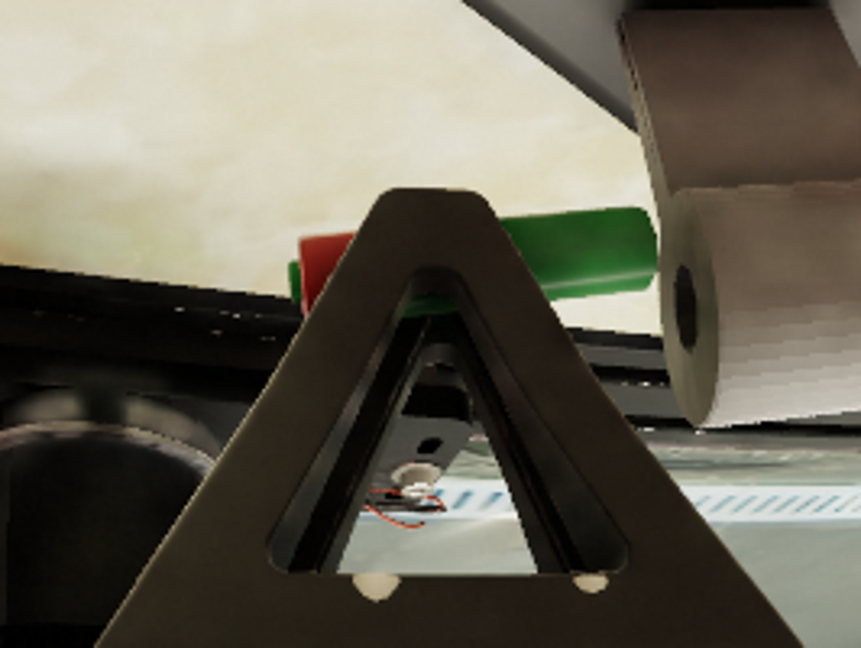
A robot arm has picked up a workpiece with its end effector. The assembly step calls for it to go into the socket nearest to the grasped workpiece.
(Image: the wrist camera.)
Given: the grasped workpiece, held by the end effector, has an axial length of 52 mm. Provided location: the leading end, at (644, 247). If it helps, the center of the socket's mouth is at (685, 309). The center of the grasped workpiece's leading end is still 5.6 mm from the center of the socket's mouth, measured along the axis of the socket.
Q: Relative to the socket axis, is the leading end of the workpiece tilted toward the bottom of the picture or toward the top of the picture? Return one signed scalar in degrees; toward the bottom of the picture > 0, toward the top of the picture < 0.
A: -2
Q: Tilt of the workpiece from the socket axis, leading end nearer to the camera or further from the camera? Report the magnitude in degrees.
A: further, 8°
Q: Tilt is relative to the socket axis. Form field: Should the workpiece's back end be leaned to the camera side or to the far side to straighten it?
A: The back end should be leaned 8° to the far side.
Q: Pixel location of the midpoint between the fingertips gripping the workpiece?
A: (436, 239)
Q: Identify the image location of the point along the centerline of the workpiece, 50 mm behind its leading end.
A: (302, 280)
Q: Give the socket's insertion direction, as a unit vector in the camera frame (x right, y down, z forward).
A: [0.99, -0.07, 0.10]
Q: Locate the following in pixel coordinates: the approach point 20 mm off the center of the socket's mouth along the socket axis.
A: (552, 320)
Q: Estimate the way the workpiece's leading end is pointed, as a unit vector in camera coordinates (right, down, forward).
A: [0.97, -0.10, 0.24]
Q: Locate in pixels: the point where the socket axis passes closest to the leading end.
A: (649, 312)
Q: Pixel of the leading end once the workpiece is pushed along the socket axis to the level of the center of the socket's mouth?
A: (680, 244)
